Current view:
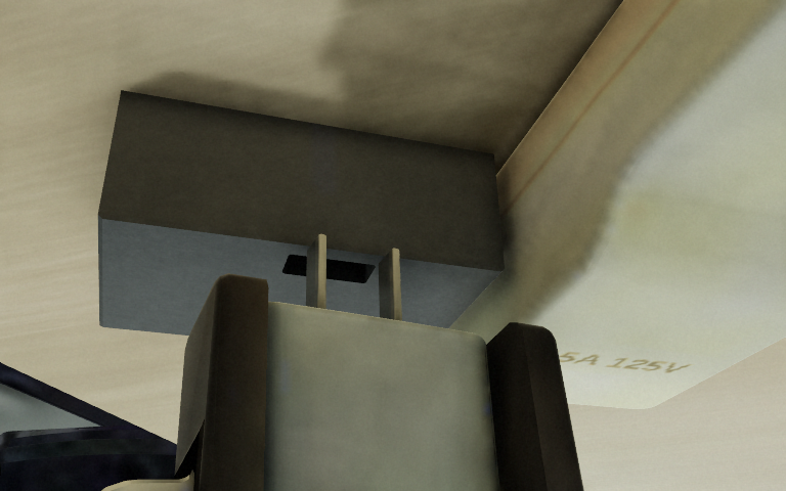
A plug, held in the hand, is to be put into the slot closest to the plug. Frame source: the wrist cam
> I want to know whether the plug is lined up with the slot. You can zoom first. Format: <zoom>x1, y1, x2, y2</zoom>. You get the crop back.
<zoom>180, 31, 640, 491</zoom>
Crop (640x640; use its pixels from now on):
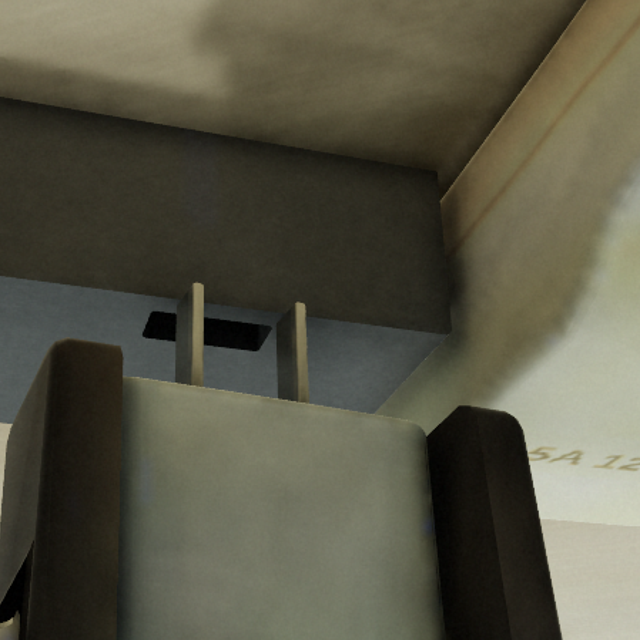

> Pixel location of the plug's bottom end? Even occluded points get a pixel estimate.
(241, 303)

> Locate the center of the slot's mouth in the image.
(206, 331)

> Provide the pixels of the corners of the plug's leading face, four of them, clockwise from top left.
(193, 279), (307, 302), (285, 325), (174, 304)

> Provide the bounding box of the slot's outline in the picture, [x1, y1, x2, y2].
[140, 310, 274, 351]

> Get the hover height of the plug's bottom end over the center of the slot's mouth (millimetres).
1.0 mm

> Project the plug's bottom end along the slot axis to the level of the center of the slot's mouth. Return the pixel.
(241, 296)

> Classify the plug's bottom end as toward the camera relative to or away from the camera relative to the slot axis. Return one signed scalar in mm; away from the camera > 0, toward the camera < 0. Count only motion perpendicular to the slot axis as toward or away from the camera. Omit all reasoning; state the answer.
-9.3

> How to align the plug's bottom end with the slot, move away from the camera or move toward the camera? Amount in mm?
Away, 9.3 mm

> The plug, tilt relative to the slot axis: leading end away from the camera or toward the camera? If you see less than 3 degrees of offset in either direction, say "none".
none

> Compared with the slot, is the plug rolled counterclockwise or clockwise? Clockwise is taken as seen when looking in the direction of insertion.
Clockwise

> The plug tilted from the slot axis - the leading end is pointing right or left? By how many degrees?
Left, 0.7 degrees

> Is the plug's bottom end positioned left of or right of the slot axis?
Right

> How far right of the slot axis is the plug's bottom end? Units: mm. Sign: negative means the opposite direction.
4.0
